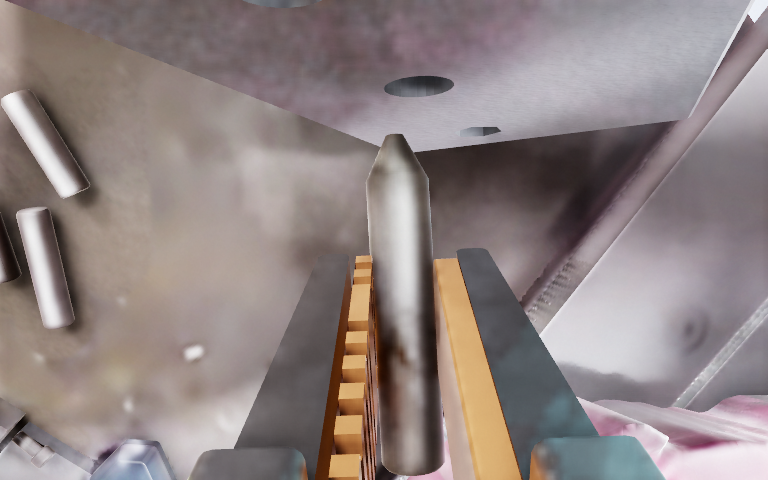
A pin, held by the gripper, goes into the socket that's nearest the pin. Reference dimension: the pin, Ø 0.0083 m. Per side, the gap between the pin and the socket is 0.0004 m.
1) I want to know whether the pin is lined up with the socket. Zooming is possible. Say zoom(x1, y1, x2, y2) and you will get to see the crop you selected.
zoom(180, 10, 530, 360)
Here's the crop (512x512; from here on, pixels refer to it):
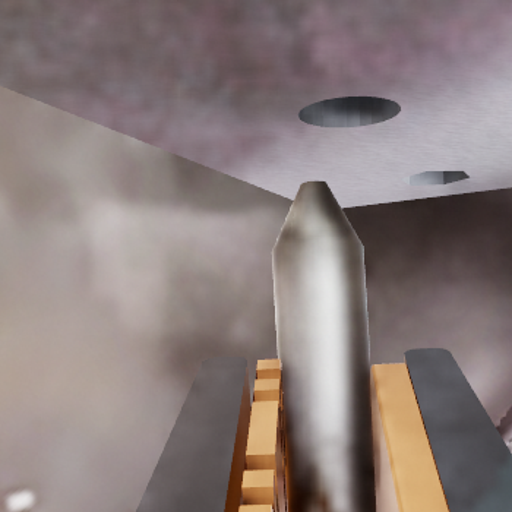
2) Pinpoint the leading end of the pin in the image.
(313, 183)
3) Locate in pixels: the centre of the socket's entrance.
(349, 113)
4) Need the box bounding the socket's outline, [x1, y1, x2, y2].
[297, 96, 401, 127]
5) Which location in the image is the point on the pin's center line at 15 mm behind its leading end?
(323, 346)
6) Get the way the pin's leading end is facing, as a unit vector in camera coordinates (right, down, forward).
[-0.06, -1.00, 0.03]
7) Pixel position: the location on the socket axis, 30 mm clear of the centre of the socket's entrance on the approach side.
(365, 450)
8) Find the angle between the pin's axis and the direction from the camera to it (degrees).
77
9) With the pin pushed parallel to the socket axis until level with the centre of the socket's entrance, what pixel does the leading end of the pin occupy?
(310, 122)
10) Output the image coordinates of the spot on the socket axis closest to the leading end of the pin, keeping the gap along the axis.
(352, 176)
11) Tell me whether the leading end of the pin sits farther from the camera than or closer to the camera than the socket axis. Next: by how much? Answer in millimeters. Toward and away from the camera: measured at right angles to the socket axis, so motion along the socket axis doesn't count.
2.2 mm farther
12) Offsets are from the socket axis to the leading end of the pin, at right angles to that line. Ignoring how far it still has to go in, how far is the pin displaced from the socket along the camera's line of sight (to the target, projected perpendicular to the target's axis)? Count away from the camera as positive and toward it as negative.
+2.2 mm
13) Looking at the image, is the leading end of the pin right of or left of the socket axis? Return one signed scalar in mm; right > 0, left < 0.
-3.5
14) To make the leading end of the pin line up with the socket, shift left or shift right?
Right
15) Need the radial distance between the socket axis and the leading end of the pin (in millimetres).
4.2
